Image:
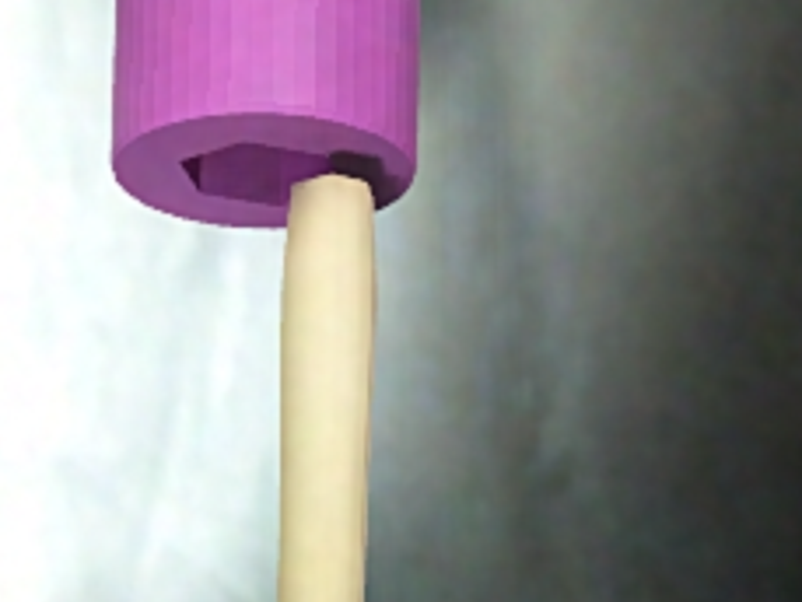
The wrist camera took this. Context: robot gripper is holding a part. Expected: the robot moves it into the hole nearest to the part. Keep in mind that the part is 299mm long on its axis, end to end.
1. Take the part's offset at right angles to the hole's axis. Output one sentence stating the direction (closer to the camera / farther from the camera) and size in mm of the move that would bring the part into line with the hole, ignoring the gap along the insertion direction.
Move it 5 mm farther from the camera.
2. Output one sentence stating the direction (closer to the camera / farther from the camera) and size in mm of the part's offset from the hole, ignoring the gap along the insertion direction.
The part is 5 mm closer to the camera.
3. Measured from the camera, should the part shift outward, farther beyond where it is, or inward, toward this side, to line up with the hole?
Outward
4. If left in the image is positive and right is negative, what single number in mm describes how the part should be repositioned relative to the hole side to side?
+5 mm
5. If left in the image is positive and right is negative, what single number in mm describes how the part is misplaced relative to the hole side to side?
-5 mm
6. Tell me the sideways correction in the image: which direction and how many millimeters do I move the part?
Left, 5 mm
